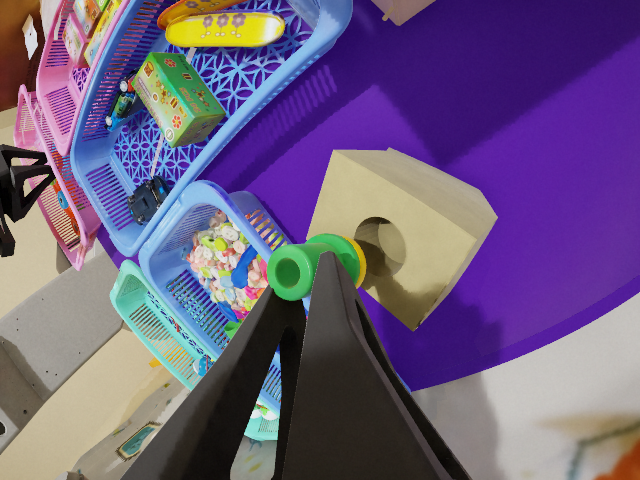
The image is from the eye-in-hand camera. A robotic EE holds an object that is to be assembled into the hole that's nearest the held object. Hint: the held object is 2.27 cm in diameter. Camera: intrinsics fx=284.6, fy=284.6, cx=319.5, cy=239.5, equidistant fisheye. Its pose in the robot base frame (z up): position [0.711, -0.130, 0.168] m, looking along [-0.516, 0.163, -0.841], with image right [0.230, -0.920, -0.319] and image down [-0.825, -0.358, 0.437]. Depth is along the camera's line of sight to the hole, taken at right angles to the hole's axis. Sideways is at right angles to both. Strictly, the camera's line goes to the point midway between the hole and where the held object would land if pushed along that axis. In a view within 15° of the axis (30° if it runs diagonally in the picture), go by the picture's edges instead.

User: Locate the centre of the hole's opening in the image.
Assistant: (378, 247)
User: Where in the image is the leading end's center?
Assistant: (337, 265)
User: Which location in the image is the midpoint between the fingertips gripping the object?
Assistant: (310, 277)
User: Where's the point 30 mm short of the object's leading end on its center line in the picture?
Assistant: (290, 272)
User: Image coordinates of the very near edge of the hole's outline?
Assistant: (402, 236)
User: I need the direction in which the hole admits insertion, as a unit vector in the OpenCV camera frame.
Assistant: [0.70, -0.23, 0.68]
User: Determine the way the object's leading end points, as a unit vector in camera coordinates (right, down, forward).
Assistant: [0.49, 0.01, 0.87]
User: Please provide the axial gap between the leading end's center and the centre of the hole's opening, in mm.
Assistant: 17.9 mm
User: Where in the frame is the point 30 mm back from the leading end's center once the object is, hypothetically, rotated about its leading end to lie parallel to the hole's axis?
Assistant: (271, 294)
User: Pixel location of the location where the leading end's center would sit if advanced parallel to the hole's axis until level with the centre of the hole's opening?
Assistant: (366, 252)
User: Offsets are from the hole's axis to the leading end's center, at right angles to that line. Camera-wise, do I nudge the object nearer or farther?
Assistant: nearer
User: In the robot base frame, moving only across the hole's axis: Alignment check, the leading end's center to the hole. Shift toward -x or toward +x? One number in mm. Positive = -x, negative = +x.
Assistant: -5.3
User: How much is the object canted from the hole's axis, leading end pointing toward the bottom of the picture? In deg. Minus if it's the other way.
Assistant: 6
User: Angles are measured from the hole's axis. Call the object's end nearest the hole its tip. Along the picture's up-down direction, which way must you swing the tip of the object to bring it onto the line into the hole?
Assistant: Upward
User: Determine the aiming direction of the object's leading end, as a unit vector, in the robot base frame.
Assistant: [-0.35, -0.31, -0.89]
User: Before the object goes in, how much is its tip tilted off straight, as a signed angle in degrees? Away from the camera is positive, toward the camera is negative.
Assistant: +21°
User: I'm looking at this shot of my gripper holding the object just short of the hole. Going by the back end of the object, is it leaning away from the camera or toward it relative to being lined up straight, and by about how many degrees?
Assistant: Toward the camera, 21°
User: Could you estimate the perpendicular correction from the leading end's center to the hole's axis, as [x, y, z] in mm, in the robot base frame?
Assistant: [5.3, -3.8, 1.9]
